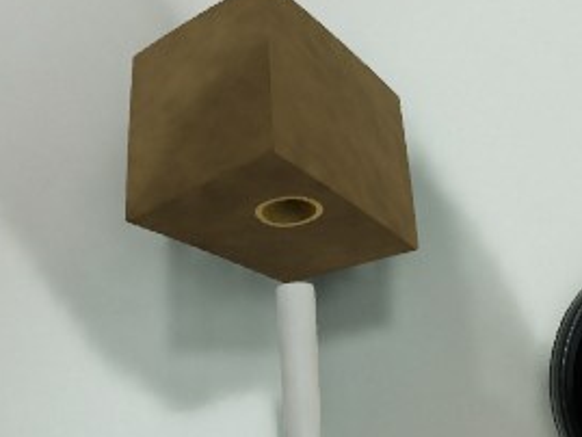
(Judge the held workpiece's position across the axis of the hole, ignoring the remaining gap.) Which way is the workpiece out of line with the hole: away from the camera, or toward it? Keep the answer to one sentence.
It is out of line away from the camera.
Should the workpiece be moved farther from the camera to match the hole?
No
